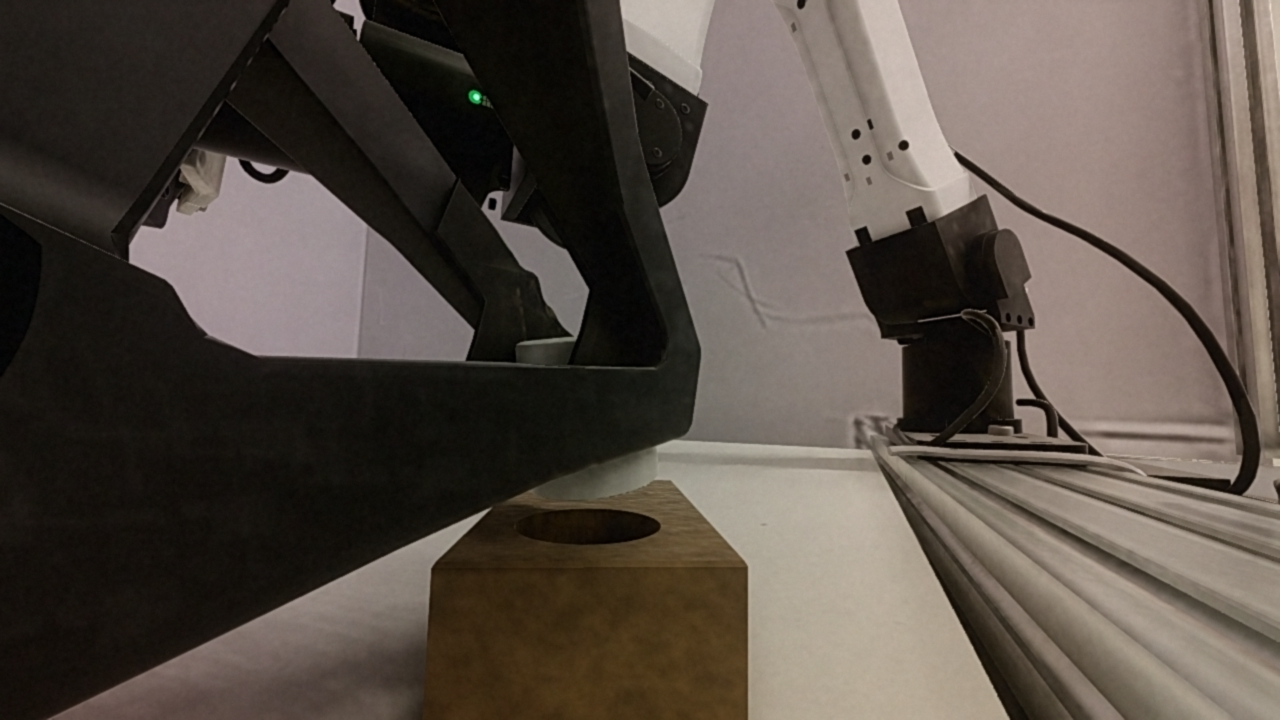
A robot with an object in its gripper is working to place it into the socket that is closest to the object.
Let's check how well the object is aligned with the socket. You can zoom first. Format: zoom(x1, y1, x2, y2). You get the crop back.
zoom(430, 410, 680, 660)
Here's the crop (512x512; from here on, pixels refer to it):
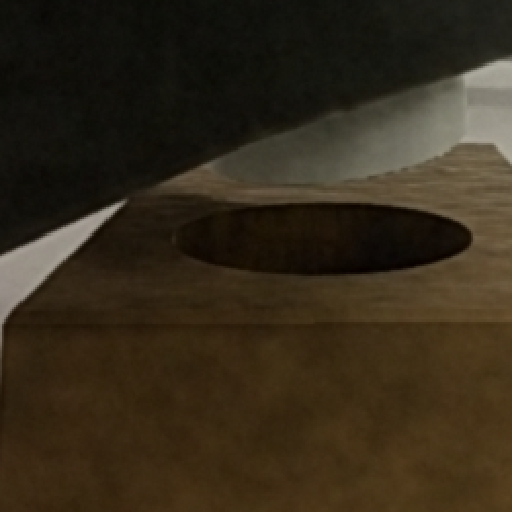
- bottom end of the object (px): [335, 137]
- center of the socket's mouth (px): [324, 233]
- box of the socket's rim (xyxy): [173, 201, 472, 275]
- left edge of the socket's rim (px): [174, 233]
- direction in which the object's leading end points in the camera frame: [0.08, 0.99, 0.08]
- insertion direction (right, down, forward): [-0.02, 1.00, -0.09]
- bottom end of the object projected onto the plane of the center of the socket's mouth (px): [332, 233]
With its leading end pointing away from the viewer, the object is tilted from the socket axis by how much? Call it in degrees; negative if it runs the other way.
+9
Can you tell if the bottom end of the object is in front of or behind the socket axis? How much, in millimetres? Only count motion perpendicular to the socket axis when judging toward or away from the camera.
in front, 0.1 mm
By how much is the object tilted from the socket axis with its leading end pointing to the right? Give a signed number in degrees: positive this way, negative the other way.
+7
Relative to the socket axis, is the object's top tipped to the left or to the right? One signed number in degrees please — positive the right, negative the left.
-7
